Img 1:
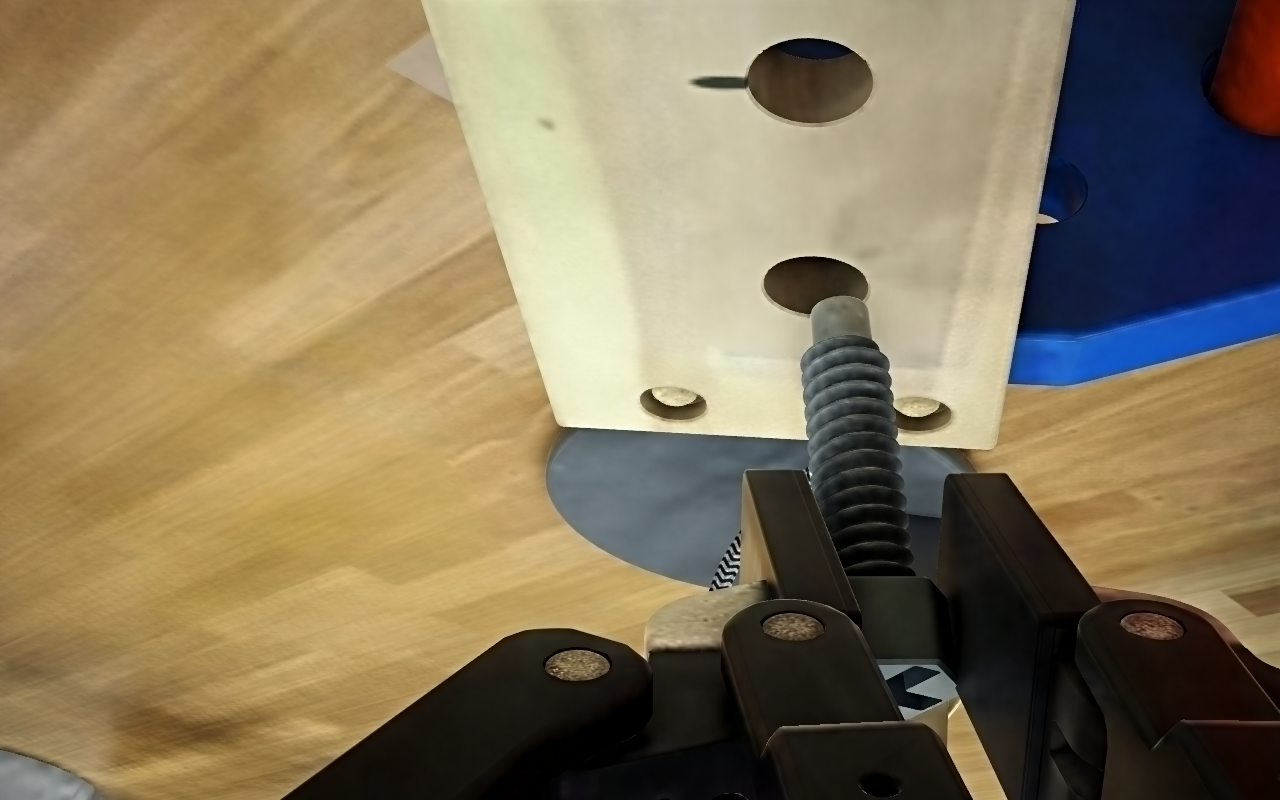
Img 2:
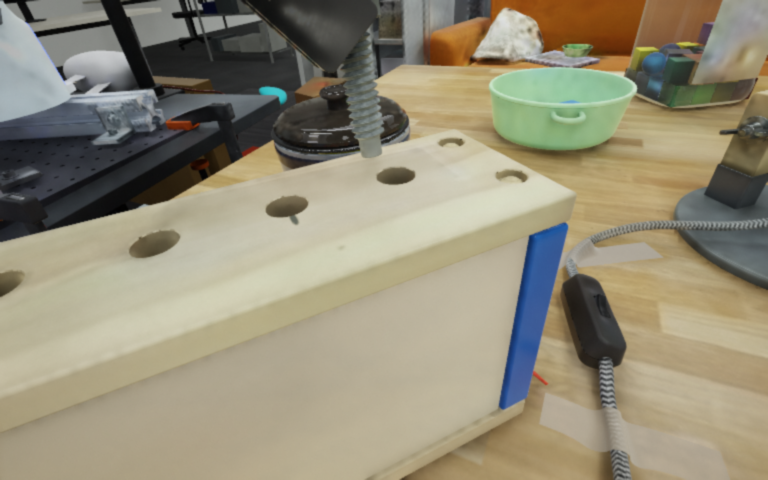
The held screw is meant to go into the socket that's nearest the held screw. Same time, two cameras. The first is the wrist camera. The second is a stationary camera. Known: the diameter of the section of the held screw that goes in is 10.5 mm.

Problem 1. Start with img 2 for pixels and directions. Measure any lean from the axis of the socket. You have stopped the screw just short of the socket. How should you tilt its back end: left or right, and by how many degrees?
Right, 4°
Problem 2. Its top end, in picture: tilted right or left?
left
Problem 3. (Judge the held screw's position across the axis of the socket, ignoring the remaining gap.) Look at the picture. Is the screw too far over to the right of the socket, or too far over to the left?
left
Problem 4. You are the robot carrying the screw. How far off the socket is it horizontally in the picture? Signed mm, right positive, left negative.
-7.9 mm
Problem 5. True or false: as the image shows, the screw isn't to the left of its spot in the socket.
False
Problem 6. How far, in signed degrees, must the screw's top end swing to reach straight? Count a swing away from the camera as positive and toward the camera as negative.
-7°
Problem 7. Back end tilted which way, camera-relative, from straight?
Away from the camera.
